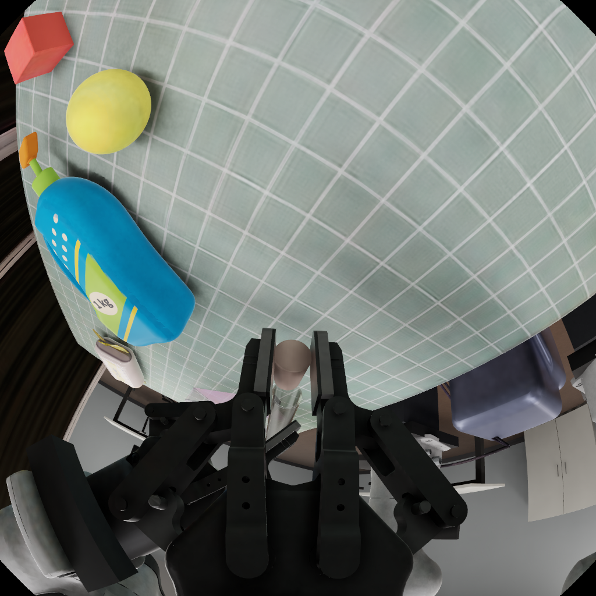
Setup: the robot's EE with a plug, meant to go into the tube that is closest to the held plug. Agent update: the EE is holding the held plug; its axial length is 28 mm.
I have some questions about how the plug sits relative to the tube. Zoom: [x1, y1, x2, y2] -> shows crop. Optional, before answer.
[240, 330, 340, 430]
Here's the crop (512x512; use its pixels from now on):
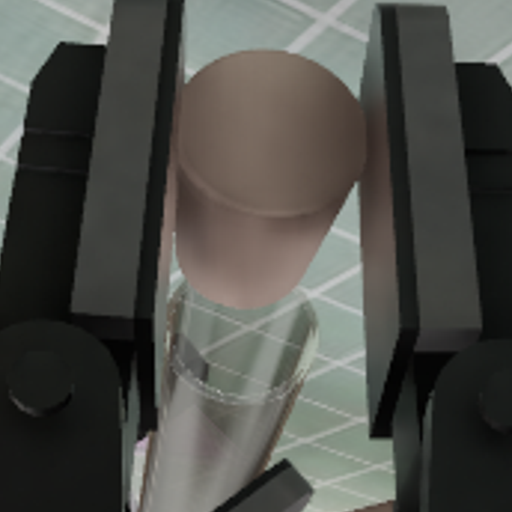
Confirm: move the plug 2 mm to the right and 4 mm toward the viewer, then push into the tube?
Not yet. Swing the plug's rear end 2° toward the viewer, pivoting on its leading end. Then make that move, and guide it straight in.
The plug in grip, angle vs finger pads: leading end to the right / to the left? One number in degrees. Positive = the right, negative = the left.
-4
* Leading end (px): [241, 249]
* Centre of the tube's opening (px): [241, 328]
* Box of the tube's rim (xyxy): [172, 265, 310, 393]
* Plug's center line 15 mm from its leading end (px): [256, 188]
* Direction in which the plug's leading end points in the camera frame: [-0.14, 0.68, 0.72]
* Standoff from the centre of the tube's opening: 13 mm
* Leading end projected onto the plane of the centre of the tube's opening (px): [231, 292]
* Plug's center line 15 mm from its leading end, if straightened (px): [255, 192]
